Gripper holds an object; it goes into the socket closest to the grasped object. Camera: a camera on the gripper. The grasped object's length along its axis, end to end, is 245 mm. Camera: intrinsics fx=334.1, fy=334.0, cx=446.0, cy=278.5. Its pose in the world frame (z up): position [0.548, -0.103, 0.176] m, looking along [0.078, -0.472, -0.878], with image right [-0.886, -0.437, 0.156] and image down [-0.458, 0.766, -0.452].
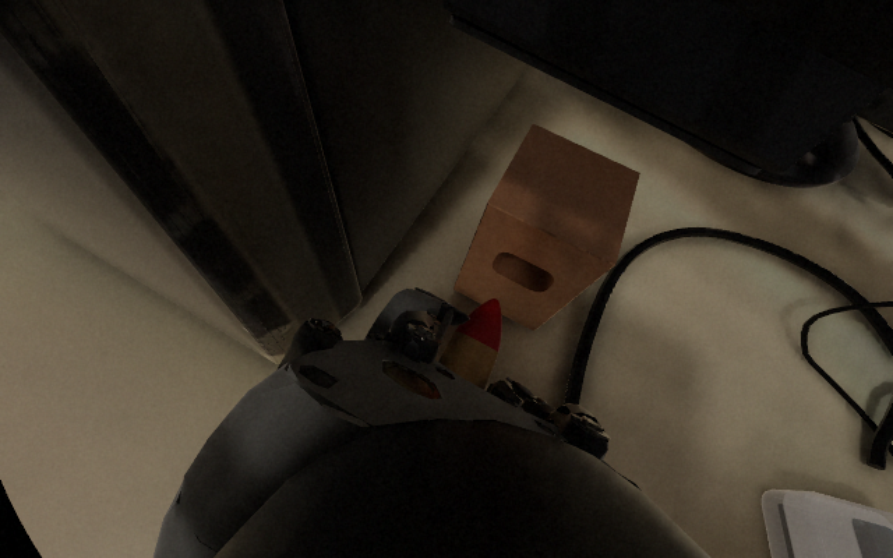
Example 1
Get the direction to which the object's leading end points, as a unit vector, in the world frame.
[0.01, -0.99, 0.11]

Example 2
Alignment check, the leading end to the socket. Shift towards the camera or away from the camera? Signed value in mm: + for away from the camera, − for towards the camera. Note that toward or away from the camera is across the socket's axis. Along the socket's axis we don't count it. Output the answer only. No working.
-13

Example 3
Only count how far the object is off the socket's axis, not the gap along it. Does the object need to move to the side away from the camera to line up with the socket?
No

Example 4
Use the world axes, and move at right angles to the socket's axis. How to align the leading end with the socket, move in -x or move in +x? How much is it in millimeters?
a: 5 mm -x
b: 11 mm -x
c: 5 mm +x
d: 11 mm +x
a

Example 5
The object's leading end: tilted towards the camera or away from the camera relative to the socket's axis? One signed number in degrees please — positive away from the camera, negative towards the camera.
-6

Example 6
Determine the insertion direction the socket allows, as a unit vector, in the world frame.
[0.00, -1.00, 0.00]

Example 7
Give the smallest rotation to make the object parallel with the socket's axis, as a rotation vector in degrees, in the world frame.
[6, 0, -1]

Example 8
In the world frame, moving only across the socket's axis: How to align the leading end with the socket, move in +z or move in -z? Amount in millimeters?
+z, 13 mm
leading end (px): [495, 299]
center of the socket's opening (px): [521, 273]
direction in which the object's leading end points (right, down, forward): [0.44, -0.81, 0.37]
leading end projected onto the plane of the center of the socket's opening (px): [504, 280]
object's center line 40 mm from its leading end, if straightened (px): [462, 371]
